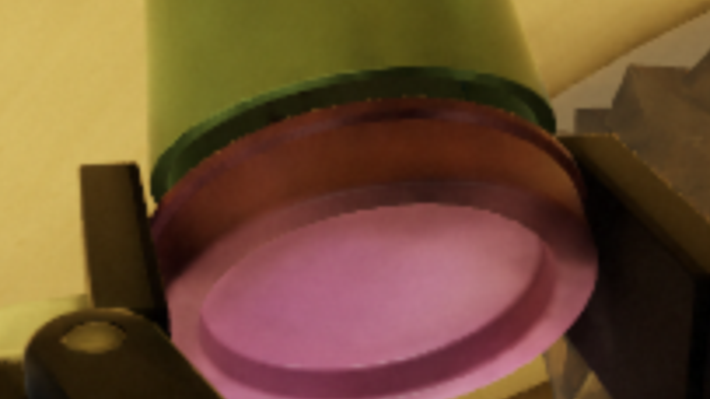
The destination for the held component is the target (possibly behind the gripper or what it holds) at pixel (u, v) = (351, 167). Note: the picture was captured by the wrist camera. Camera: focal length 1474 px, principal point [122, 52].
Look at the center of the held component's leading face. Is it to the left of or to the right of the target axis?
left
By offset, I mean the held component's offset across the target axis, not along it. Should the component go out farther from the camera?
No
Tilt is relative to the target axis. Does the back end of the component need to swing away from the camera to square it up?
Yes
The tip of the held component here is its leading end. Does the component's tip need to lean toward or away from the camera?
It needs to lean toward the camera.
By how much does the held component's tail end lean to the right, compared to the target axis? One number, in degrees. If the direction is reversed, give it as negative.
2
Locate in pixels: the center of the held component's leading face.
[359, 241]
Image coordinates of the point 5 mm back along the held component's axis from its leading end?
[368, 279]
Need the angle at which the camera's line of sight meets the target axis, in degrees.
66°
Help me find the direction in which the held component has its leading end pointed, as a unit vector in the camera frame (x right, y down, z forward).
[-0.09, -0.74, 0.67]
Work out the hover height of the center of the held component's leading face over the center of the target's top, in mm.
7.5 mm
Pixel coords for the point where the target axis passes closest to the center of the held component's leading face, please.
[363, 229]
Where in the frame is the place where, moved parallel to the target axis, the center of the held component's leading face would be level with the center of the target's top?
[347, 178]
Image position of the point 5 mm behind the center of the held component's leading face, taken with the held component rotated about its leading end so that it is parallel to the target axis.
[367, 284]
